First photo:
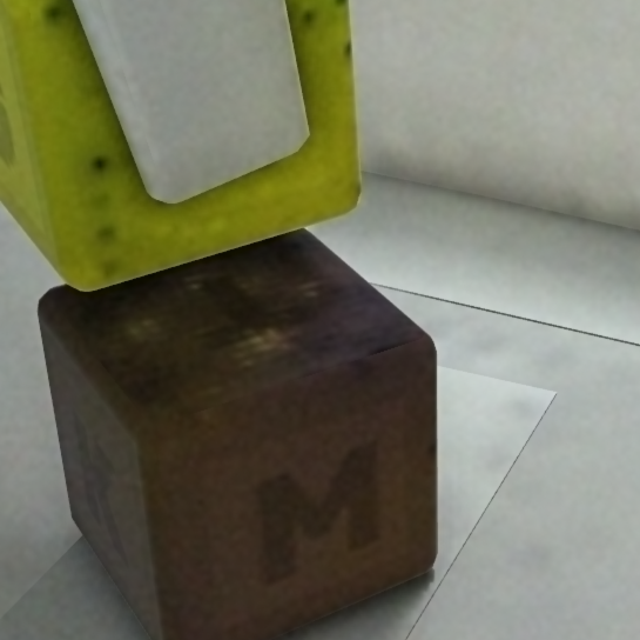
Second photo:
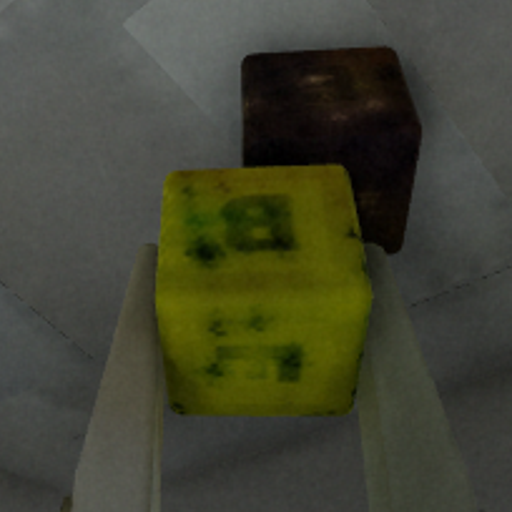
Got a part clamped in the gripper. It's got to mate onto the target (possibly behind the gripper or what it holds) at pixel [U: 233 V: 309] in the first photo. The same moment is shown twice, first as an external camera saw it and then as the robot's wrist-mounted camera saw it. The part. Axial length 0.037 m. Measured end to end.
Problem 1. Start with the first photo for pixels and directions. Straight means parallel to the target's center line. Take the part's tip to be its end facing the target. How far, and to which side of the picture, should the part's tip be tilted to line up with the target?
2° to the left
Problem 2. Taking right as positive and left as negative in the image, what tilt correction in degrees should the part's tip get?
-2°
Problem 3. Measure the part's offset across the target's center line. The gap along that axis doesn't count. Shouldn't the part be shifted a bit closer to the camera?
Yes
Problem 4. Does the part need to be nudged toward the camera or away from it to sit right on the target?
Toward it
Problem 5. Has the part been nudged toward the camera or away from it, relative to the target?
Away from it
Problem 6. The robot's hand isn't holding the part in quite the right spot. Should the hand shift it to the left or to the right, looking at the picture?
It should shift it to the right.
